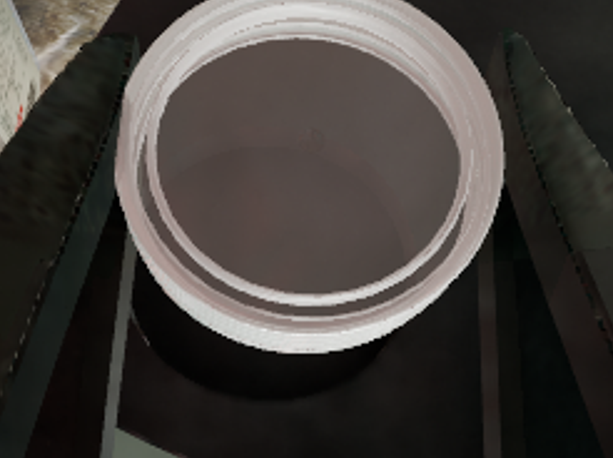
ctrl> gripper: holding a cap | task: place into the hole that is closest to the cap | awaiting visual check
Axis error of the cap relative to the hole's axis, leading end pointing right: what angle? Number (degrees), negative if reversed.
-0.9
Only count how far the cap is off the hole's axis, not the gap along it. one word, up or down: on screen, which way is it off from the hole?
up
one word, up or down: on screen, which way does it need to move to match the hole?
down
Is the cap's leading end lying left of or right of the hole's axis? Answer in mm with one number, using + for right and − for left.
3.6
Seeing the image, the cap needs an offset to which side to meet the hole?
The left
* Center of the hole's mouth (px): (267, 258)
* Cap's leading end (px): (302, 183)
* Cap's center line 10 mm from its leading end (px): (308, 157)
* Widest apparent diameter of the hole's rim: 297 px
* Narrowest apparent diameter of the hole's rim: 273 px
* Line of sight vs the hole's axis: 12.6°
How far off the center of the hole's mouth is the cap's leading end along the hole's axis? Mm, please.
Can't tell exactly when looking along the axis: roughly 17 to 31 mm. A look from the side would help.
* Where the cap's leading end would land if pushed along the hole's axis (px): (292, 240)
